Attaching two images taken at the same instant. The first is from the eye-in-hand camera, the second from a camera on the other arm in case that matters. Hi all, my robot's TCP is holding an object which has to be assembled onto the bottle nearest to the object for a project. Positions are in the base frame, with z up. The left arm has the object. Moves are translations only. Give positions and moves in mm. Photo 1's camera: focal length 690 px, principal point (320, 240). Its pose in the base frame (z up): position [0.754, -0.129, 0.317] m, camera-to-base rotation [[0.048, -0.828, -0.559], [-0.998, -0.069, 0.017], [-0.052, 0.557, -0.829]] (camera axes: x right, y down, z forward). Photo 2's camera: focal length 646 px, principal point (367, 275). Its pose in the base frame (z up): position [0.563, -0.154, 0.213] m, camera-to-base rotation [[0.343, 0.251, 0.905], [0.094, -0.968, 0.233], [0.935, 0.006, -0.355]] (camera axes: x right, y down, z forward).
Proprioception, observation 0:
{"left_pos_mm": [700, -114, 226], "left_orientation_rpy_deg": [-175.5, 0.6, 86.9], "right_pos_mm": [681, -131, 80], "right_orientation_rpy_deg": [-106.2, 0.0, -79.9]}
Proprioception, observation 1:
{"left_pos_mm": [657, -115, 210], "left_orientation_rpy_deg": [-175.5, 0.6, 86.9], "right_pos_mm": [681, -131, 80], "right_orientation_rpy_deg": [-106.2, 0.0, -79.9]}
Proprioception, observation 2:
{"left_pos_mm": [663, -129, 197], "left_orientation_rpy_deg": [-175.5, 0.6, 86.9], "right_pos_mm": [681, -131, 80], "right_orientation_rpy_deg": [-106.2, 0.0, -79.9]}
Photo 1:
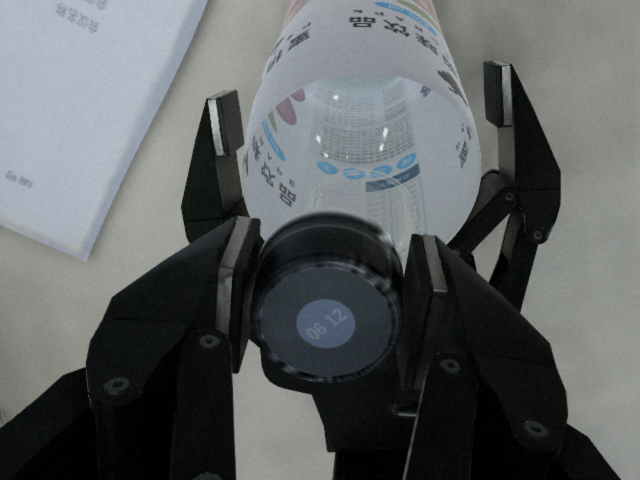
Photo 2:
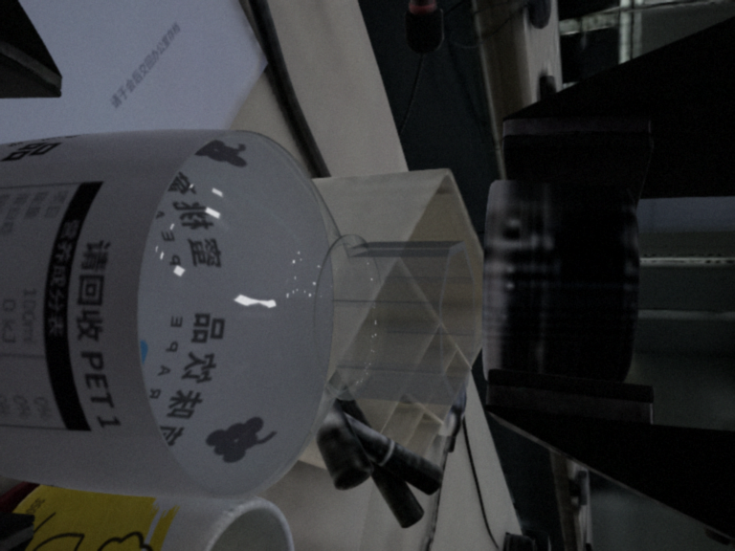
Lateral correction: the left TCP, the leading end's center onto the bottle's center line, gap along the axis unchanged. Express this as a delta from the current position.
[0, -7, 0]
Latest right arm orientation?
[-106.2, 0.0, -79.9]
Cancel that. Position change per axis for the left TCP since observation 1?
[6, -14, -13]
